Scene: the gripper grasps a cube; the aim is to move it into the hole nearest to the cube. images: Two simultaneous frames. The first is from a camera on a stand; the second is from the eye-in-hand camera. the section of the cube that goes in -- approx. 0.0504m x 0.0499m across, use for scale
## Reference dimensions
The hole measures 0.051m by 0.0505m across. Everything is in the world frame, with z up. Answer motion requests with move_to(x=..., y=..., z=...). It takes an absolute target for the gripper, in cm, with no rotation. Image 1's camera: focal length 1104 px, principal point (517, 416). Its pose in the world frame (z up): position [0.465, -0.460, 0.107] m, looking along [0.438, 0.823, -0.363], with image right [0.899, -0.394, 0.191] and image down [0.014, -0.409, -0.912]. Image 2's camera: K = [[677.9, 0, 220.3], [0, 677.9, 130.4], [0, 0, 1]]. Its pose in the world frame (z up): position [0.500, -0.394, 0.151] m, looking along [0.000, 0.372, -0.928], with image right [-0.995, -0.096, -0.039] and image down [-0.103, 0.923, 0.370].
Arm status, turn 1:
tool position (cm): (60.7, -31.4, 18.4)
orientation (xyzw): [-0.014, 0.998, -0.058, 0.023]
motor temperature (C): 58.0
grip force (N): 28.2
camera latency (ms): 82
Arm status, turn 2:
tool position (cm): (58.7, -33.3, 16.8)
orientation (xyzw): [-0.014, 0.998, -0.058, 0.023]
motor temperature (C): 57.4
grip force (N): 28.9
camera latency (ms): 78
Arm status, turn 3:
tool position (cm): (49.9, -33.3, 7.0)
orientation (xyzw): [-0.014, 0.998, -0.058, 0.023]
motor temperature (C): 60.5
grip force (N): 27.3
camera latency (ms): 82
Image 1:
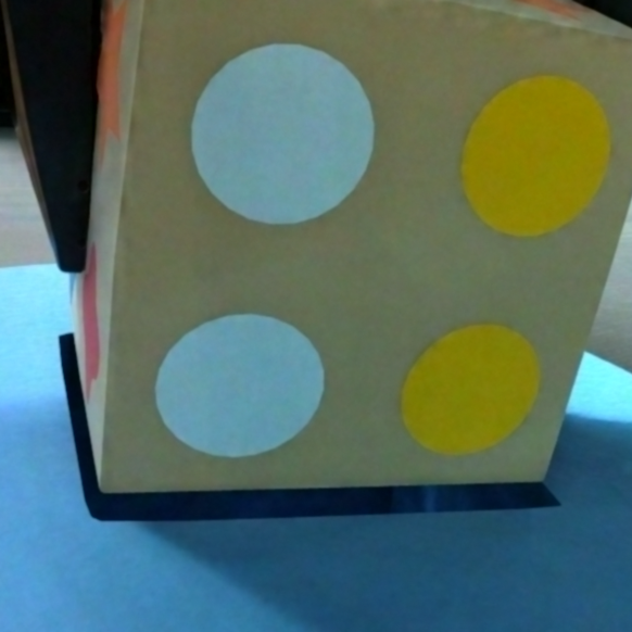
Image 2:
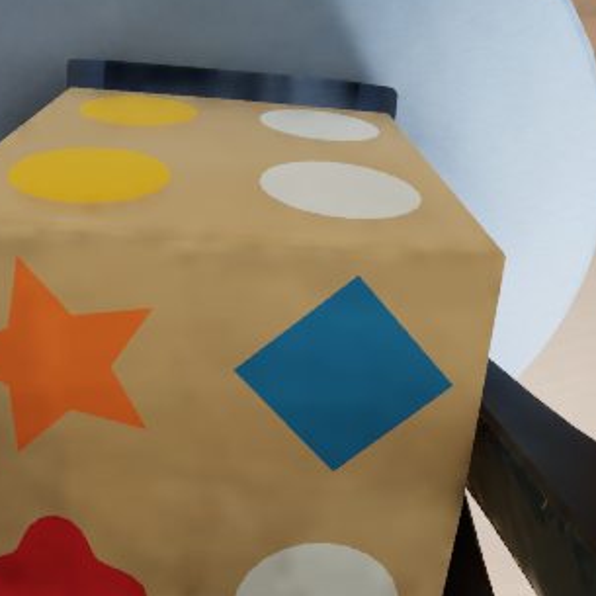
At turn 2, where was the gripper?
(58.7, -33.3, 16.8)
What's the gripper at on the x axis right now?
49.9
